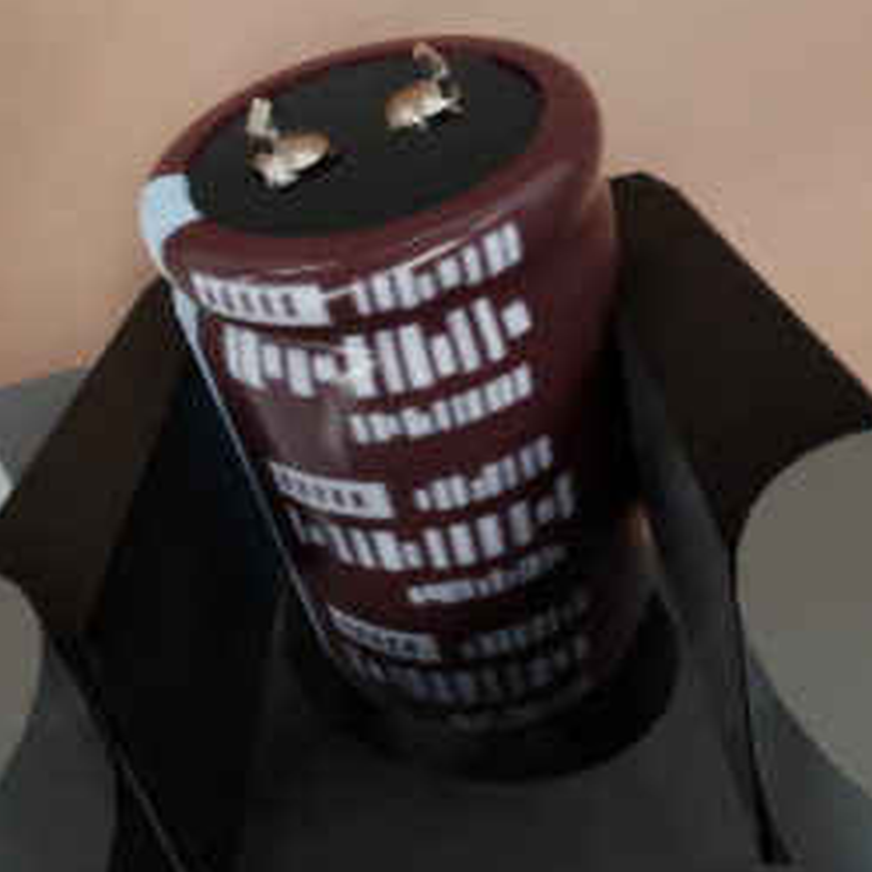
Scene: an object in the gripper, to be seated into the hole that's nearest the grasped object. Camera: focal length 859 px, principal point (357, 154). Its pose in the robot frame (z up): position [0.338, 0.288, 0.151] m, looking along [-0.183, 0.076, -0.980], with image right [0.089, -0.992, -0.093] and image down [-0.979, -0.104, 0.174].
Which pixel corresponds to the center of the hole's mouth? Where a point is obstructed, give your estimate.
(473, 610)

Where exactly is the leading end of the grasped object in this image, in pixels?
(475, 554)

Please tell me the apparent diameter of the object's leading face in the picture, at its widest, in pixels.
343 px

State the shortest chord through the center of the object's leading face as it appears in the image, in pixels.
311 px

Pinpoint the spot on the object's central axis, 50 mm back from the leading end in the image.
(345, 76)

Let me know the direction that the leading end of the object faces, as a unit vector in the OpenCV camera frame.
[0.24, 0.85, 0.47]

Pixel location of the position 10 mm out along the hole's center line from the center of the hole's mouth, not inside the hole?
(475, 514)

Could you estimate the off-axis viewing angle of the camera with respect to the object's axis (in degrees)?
36 degrees

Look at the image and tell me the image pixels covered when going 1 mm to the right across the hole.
10.7

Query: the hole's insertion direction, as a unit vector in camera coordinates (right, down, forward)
[0.01, 0.98, 0.17]

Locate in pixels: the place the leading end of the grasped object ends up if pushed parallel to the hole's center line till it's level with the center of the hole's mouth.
(474, 609)

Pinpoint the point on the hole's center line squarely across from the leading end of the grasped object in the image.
(474, 555)

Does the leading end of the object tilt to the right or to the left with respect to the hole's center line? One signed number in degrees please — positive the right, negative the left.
+10

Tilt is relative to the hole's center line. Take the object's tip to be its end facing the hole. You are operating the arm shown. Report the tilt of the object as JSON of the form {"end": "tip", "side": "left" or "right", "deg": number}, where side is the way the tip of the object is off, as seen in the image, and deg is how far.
{"end": "tip", "side": "right", "deg": 10}

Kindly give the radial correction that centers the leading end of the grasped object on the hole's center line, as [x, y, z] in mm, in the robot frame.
[0.0, 0.1, 0.2]

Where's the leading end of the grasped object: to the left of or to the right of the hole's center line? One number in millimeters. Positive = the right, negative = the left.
+0.1

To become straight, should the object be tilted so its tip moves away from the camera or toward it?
It should be tilted so its tip moves toward the camera.

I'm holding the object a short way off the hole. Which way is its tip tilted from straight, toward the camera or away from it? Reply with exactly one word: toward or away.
away

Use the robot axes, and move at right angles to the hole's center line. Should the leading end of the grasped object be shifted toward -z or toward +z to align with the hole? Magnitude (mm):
+z, 0.2 mm

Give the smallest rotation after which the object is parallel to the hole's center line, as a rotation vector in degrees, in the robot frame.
[-2, 20, -12]

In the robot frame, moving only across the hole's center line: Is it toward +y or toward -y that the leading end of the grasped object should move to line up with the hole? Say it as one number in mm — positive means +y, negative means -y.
+0.1

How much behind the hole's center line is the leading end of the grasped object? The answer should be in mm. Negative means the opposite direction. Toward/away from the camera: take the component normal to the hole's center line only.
+0.2

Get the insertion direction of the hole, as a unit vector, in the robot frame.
[-1.00, -0.10, 0.00]
